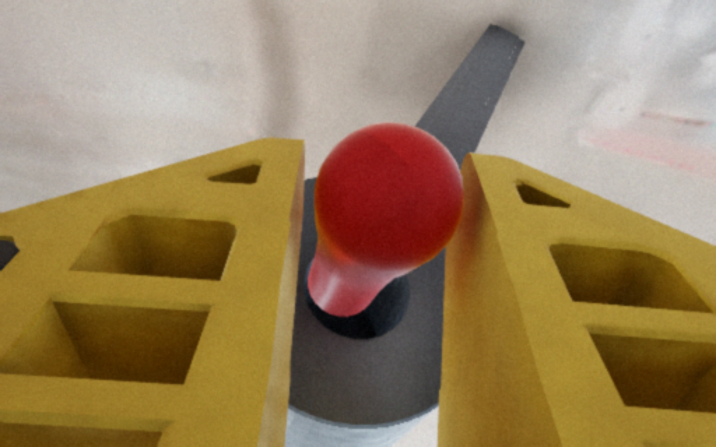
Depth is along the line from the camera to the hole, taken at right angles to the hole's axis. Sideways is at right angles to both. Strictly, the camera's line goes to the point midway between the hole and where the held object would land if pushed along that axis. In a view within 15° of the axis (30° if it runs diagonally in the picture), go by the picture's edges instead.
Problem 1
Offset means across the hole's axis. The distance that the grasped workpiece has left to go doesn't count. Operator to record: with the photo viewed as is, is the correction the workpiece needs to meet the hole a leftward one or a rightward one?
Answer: Rightward
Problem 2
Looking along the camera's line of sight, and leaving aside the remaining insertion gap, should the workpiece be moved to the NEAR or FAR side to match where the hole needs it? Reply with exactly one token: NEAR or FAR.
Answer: FAR
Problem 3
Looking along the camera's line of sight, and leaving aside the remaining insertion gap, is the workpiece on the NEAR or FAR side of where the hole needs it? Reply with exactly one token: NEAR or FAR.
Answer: NEAR
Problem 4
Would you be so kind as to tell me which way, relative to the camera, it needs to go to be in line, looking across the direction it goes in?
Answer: Away from the camera
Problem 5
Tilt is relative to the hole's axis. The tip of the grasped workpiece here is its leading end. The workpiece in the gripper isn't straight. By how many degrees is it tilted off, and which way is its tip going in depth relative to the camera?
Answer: 8.3°, tip away from the camera
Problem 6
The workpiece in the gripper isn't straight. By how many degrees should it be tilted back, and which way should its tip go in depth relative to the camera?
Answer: 8.3°, tip toward the camera
